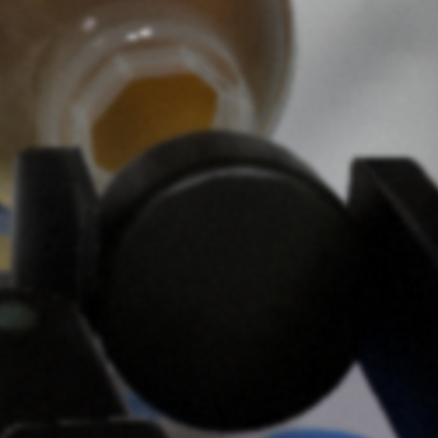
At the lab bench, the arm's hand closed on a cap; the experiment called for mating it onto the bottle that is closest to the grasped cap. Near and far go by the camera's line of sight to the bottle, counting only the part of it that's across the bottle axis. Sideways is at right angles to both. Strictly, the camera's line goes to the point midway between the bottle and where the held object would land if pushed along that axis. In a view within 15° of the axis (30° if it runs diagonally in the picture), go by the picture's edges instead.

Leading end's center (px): (214, 262)
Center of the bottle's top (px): (169, 150)
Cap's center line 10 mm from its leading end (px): (231, 289)
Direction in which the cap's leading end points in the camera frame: [-0.04, -0.07, 1.00]
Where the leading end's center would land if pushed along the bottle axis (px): (165, 175)

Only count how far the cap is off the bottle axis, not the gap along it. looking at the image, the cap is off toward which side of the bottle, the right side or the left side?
the left side

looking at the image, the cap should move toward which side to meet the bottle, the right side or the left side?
the right side

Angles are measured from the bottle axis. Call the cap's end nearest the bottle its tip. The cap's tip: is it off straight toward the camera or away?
Away, by 5°.

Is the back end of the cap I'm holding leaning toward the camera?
Yes.

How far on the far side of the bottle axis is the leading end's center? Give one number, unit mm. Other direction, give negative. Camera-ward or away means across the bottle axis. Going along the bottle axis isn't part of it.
2.7

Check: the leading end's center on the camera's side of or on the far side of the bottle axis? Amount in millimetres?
2.7 mm to the far side
